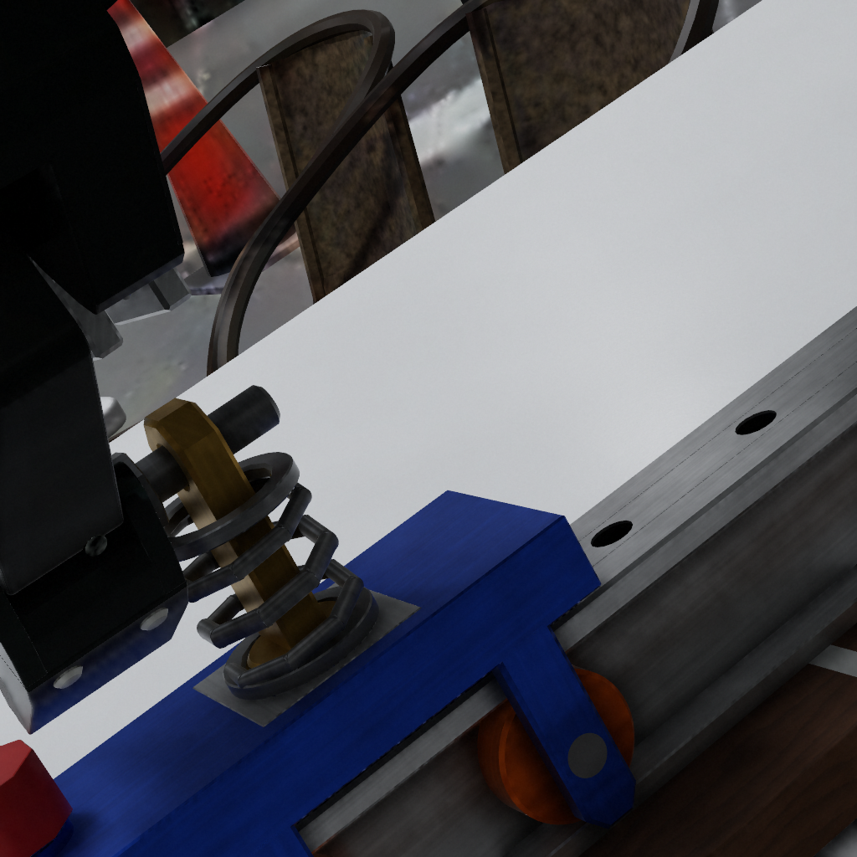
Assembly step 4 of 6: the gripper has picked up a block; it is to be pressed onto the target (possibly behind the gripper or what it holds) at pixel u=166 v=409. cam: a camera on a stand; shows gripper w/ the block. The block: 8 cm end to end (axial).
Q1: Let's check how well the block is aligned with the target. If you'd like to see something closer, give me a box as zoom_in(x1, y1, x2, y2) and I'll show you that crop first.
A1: zoom_in(0, 280, 270, 550)
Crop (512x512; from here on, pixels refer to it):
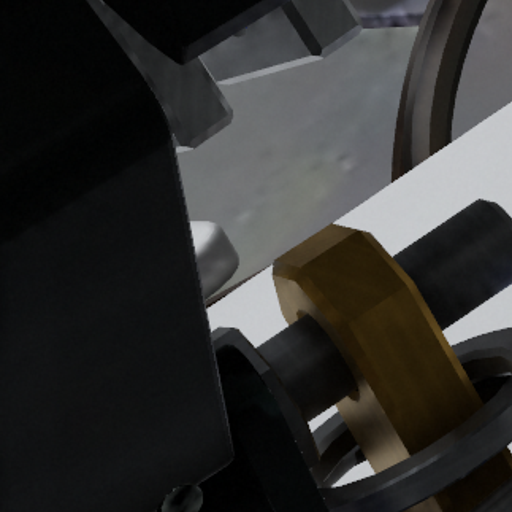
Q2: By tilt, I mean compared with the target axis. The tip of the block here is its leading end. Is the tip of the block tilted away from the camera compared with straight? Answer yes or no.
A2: no
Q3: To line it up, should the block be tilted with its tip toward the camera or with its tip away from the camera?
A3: Tilt it 5° with its tip away from the camera.
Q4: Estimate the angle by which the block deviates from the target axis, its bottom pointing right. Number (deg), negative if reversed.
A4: 2
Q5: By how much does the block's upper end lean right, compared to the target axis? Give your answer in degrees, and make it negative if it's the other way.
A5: -2
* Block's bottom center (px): (229, 103)
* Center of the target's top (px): (316, 244)
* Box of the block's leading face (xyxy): [94, 27, 370, 175]
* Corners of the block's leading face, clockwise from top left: (94, 175), (265, 57), (370, 27), (189, 153)
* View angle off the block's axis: 84°
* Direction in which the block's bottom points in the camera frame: [0.51, 0.83, 0.23]
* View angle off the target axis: 77°
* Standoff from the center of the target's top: 15 mm
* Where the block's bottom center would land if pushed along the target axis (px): (315, 246)
